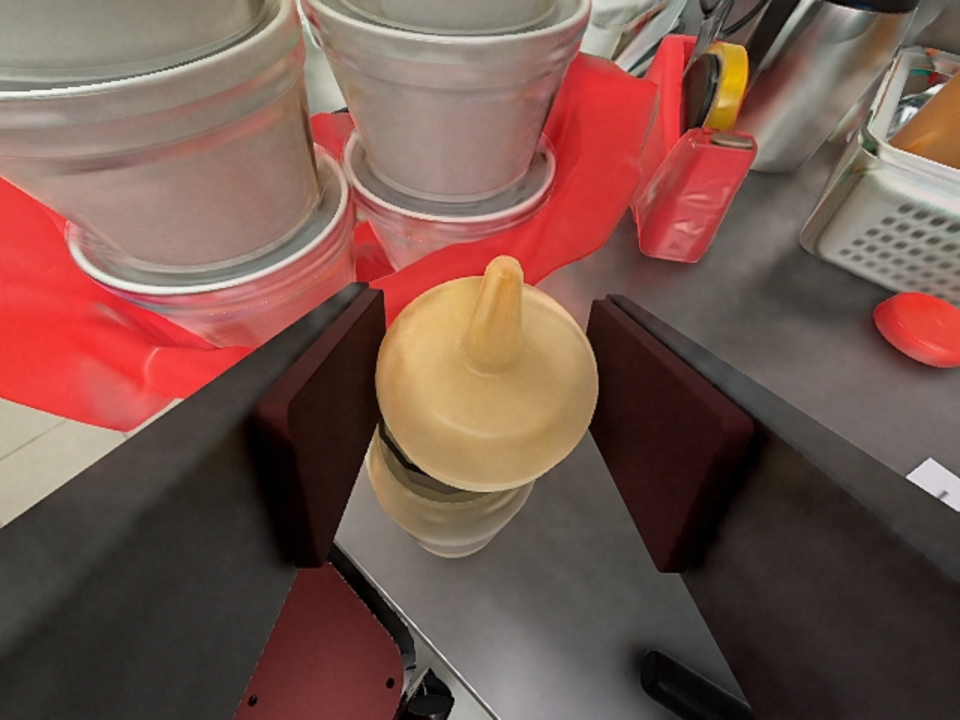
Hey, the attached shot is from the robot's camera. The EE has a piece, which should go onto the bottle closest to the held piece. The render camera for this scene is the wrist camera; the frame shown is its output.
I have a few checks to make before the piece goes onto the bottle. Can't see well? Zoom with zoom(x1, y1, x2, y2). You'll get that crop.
zoom(270, 180, 650, 560)
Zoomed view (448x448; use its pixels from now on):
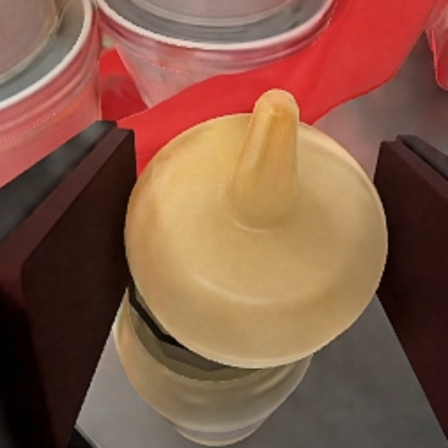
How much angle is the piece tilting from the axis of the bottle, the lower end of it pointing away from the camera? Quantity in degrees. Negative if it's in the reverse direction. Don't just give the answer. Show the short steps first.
If it were straight, the piece would be seen about 27° from end-on
It's seen about 21° from end-on
Its rear end leans 27 - 21 = 6° towards the camera, so its lower end points away from the camera
Answer: +6
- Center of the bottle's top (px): (217, 263)
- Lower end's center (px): (252, 248)
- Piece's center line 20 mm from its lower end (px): (261, 199)
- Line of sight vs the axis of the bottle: 24 degrees
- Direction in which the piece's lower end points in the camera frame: [-0.05, 0.43, 0.90]
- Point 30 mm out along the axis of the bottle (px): (215, 174)
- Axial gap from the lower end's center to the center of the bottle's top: 7.5 mm
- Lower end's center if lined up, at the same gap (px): (216, 246)
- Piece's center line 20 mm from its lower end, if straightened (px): (261, 187)
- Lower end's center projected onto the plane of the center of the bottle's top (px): (250, 265)
